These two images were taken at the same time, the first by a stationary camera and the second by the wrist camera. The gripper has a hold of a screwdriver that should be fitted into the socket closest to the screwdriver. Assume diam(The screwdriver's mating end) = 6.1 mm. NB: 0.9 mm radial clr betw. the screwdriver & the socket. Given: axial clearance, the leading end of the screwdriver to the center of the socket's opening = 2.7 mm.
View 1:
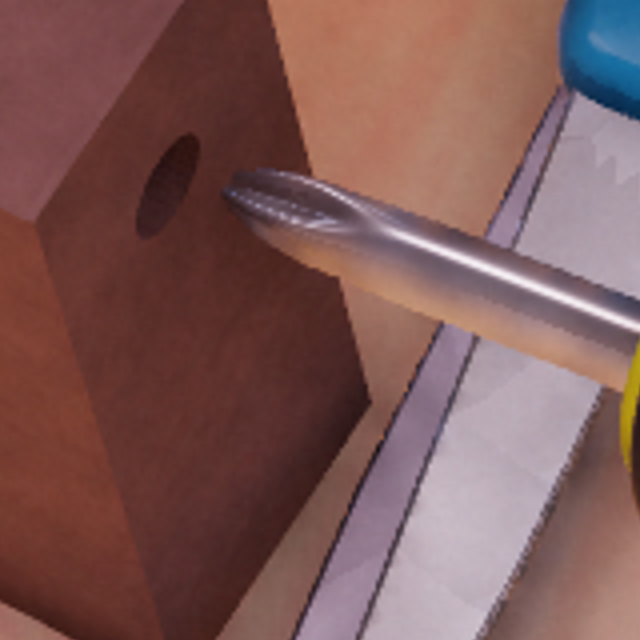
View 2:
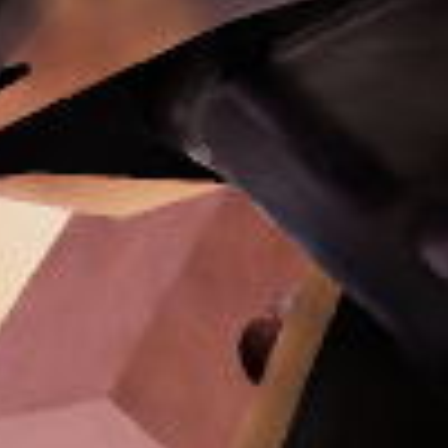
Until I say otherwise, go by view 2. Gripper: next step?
Tilt the screwdriver's tail end 6° toward the top of the picture and 8° to the far side, pivoting on its leading end. Shift the screwdriver 4.6 mm toward the bottom of the picture. Then slide it straight in.
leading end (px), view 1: (231, 189)
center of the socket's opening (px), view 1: (167, 186)
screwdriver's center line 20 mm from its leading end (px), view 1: (476, 287)
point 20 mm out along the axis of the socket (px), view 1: (419, 313)
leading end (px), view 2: (277, 307)
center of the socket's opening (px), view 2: (267, 354)
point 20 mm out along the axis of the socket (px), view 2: (399, 326)
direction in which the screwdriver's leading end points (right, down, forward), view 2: [-0.65, 0.10, 0.75]
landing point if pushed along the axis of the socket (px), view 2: (261, 311)
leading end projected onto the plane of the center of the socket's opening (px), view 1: (198, 172)
